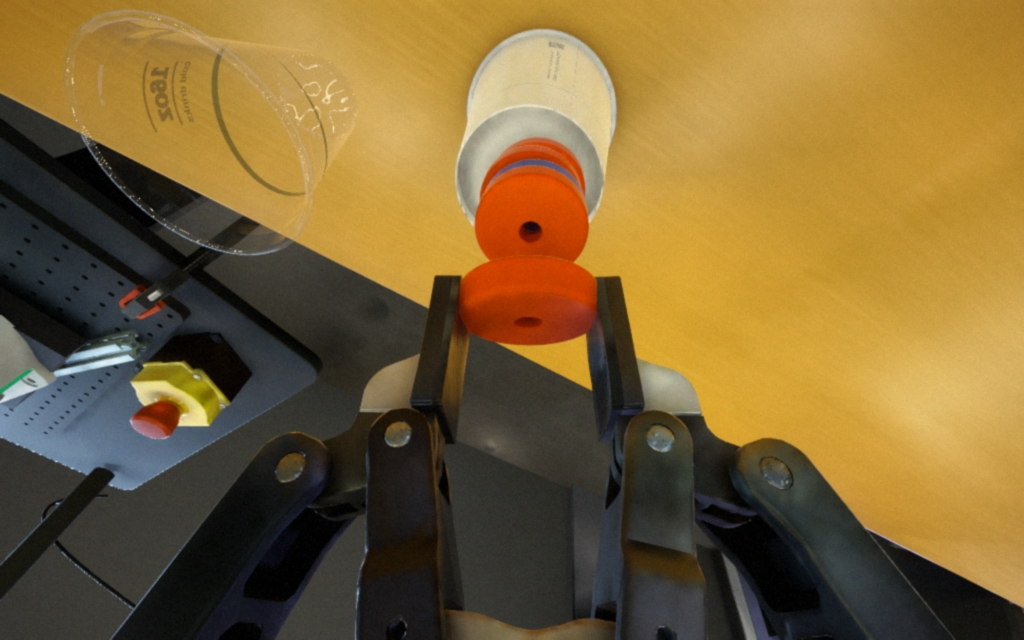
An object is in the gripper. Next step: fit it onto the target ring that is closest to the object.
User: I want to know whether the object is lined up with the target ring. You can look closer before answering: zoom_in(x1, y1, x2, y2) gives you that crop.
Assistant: zoom_in(380, 120, 710, 450)
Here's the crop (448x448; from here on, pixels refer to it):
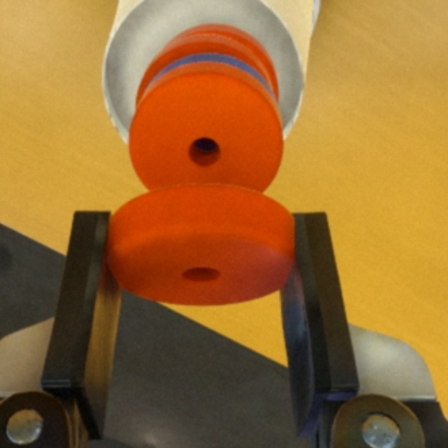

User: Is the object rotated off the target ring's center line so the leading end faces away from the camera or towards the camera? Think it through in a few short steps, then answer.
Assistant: If it were straight, the object would be seen about 35° from end-on
It's seen about 62° from end-on
Its tail end leans 62 - 35 = 27° away from the camera, so its leading end points towards the camera
So: towards

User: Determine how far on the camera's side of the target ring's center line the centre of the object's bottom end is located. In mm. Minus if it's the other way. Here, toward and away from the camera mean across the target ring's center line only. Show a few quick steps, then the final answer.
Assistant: Leading end at (201, 230), target ring at (204, 152)
Gap along the axis ≈ 29.8 mm
Pushed straight on, it lands at (209, 159)
Its miss has a component of 6.2 px away from the camera
Scale that way ≈ 3.77 px/mm
Offset = 6.2 / 3.77 = 1.6 mm
So: -1.6

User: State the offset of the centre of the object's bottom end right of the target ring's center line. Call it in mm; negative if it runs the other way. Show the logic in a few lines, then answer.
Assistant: Leading end at (201, 230), target ring at (204, 152)
Gap along the axis ≈ 29.8 mm
Pushed straight on, it lands at (209, 159)
Its miss has a component of 6.5 px right
Scale that way ≈ 4.16 px/mm
Offset = 6.5 / 4.16 = 1.6 mm
So: 1.6
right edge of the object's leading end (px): (294, 232)
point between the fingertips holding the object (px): (201, 240)
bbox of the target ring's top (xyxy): [127, 76, 282, 217]
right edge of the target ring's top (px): (281, 162)
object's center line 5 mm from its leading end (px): (201, 253)
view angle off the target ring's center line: 27°
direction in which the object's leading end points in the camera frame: [0.02, -0.92, 0.40]
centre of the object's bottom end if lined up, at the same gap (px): (194, 222)
